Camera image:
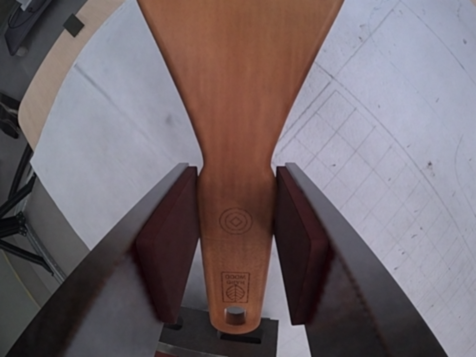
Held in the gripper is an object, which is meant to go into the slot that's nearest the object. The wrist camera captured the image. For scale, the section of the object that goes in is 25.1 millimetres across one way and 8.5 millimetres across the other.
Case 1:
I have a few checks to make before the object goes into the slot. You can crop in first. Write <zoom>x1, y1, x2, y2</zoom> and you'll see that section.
<zoom>120, 137, 340, 357</zoom>
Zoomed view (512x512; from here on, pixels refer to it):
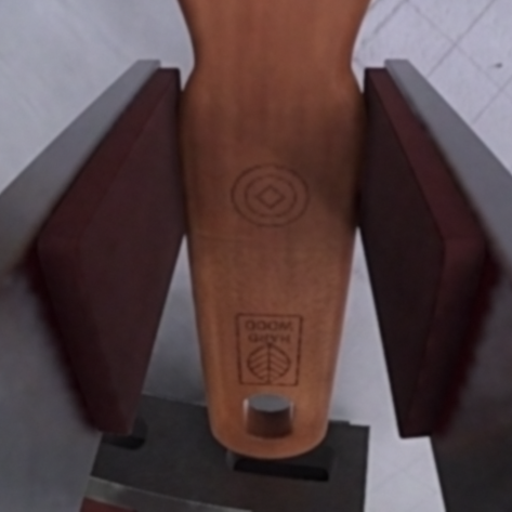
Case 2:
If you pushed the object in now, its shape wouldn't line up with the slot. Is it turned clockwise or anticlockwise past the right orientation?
It's turned anticlockwise past it.
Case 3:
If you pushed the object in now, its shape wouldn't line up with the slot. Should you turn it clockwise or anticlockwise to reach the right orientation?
Turn it clockwise.
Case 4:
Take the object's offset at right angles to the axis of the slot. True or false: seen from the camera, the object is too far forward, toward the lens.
False
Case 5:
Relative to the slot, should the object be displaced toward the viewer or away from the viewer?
Toward the viewer
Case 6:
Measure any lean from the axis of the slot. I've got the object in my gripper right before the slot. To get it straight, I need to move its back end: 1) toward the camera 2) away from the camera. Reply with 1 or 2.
1
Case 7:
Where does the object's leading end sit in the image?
[268, 446]
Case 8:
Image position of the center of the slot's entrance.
[281, 459]
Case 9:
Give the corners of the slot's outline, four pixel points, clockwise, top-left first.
[230, 434], [338, 446], [335, 483], [223, 469]
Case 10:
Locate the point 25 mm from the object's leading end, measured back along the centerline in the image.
[269, 392]
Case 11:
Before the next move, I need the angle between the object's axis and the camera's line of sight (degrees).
27.3
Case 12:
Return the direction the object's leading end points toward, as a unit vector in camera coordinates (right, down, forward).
[-0.01, 0.90, 0.43]
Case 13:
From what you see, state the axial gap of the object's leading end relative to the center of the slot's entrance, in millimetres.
3
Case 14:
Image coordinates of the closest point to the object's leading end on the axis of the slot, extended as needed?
[282, 455]
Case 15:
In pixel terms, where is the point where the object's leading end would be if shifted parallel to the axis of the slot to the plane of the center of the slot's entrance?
[268, 450]
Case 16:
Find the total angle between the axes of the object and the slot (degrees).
10.0
